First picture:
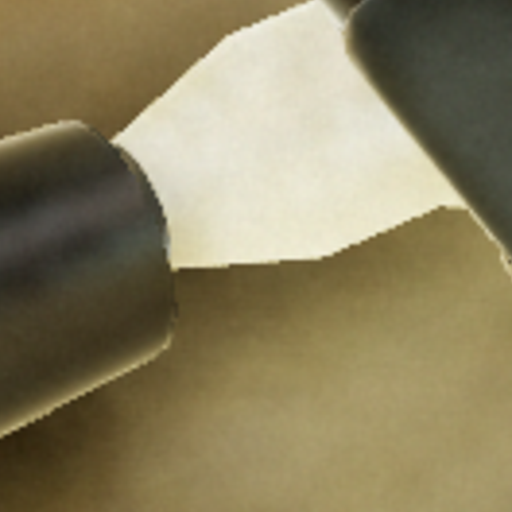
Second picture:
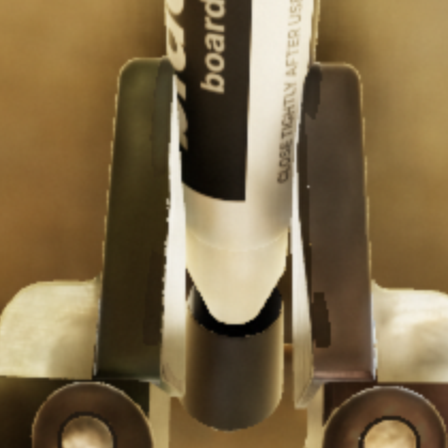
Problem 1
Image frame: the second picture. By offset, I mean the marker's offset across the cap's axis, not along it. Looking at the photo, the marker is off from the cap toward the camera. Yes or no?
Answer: Yes
